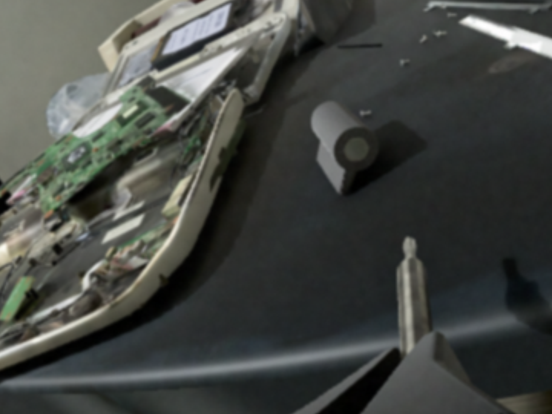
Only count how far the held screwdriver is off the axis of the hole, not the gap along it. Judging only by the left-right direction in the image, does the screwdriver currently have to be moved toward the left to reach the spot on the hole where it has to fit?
No

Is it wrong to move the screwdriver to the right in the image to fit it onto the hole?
No

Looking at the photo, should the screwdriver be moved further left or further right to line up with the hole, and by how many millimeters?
Further right, 9.1 mm

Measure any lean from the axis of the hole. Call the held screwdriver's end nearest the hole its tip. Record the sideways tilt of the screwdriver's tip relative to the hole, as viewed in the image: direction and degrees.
Right, 17°

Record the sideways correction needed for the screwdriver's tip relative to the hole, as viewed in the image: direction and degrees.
Left, 17°

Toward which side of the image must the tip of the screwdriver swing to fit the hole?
Left

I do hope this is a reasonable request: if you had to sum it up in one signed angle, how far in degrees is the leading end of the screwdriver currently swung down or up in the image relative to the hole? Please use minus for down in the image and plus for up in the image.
+5°

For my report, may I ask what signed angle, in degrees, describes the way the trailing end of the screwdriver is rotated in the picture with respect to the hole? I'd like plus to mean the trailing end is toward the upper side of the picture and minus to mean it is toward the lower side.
-5°

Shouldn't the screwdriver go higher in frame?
No

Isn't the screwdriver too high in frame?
Yes
